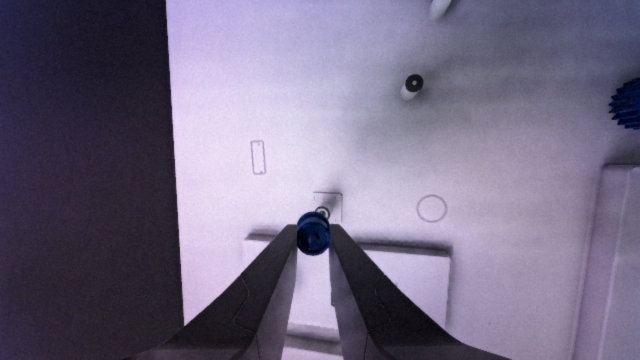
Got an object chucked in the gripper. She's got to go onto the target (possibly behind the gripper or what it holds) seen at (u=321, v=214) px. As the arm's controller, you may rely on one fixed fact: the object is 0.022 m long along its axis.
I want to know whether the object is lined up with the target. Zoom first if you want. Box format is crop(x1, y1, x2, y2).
crop(270, 170, 370, 270)
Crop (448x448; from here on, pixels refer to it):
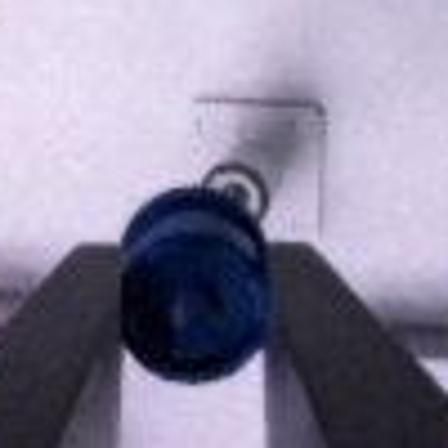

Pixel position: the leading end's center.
(193, 257)

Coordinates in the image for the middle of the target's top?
(231, 201)

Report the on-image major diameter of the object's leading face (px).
150 px

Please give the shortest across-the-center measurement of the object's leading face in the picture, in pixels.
144 px

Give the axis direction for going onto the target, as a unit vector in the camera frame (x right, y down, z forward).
[0.19, -0.11, 0.98]

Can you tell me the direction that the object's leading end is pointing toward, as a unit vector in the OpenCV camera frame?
[-0.03, -0.11, 0.99]

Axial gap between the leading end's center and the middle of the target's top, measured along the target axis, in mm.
20 mm

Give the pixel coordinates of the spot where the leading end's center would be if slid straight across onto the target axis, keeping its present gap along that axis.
(195, 252)

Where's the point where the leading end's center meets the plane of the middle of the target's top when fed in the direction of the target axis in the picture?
(230, 205)
